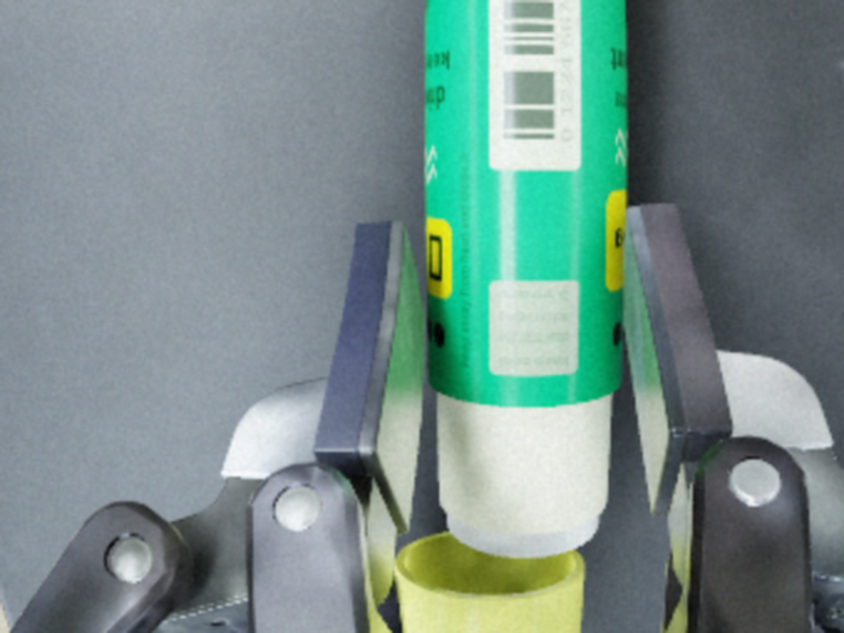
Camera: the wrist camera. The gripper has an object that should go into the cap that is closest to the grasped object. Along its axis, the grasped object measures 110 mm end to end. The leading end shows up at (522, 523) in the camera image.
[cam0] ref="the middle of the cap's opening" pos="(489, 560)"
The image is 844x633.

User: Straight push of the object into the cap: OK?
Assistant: Not yet. Swing the object's back end 7.4° further from the camera, pivoting on its leading end. Shift the object 5.2 mm to the left and 2.9 mm nearer to the camera. Then slide it straight in.
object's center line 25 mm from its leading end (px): (524, 378)
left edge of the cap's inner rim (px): (404, 556)
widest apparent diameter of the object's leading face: 151 px
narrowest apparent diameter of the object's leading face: 67 px
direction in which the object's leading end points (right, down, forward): [0.00, 0.99, 0.12]
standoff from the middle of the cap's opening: 5.6 mm
